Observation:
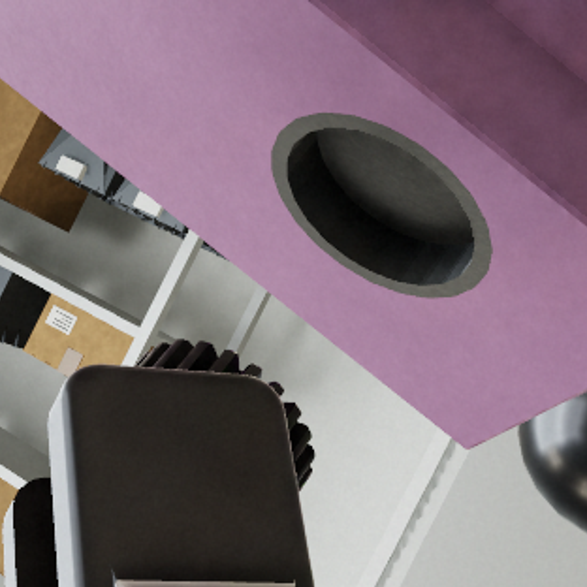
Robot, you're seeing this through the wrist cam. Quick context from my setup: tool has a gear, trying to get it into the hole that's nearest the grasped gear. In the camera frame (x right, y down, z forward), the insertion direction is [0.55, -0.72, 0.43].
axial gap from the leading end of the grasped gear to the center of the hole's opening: 3.26 cm
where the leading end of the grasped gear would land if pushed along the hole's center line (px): (375, 209)
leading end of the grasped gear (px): (225, 417)
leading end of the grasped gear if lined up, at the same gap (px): (226, 418)
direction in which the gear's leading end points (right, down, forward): [0.50, -0.61, 0.62]
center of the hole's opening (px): (377, 209)
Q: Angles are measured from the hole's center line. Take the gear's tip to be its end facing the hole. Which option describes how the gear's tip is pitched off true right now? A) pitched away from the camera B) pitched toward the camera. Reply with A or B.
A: A
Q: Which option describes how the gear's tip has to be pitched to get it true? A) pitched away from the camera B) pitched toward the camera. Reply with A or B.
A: B
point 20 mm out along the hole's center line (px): (288, 333)
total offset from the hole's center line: 0.02 cm
